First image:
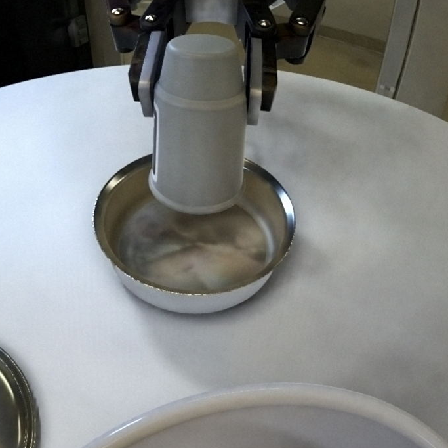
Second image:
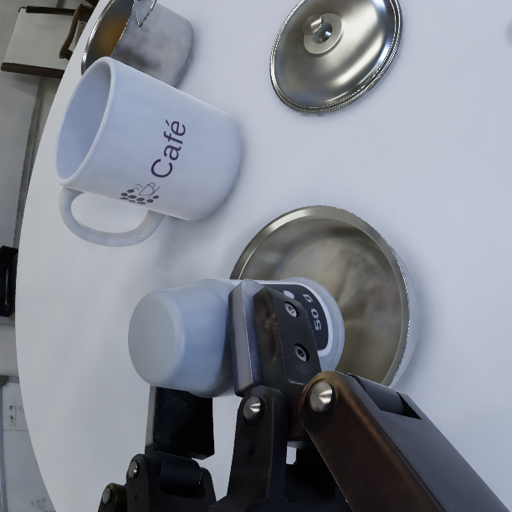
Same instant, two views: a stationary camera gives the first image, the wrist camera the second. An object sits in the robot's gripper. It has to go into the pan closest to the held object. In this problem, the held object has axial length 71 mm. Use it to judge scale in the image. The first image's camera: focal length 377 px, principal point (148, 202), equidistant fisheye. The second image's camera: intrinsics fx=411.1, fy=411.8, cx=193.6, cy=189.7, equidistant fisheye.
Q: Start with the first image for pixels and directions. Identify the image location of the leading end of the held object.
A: (196, 183)
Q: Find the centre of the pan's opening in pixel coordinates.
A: (194, 207)
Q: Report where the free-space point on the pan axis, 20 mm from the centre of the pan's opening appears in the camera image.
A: (196, 175)
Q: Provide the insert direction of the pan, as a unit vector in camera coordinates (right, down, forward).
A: [0.06, 0.72, 0.69]
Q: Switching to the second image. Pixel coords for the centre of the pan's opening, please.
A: (300, 319)
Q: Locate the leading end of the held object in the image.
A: (297, 334)
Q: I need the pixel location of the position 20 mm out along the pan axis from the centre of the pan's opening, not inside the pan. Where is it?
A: (270, 317)
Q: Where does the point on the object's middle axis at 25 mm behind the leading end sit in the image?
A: (255, 336)
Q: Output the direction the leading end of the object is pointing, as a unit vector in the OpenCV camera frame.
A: [0.77, 0.22, 0.60]
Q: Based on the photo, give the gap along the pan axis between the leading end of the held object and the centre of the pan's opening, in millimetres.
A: 8
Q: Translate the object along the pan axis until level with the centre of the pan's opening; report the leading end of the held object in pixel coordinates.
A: (309, 334)
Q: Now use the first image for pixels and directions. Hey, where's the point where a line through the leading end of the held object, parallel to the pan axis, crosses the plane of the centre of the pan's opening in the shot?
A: (196, 196)
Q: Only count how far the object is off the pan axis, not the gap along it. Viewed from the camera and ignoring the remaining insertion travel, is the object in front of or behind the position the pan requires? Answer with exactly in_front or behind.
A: behind
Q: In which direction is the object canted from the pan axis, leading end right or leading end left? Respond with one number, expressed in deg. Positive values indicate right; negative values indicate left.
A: -1
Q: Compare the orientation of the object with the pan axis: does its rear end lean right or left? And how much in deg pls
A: 1° right
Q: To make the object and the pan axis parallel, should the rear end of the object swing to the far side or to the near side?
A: near side
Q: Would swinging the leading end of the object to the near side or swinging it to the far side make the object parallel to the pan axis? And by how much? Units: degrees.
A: 2° to the far side
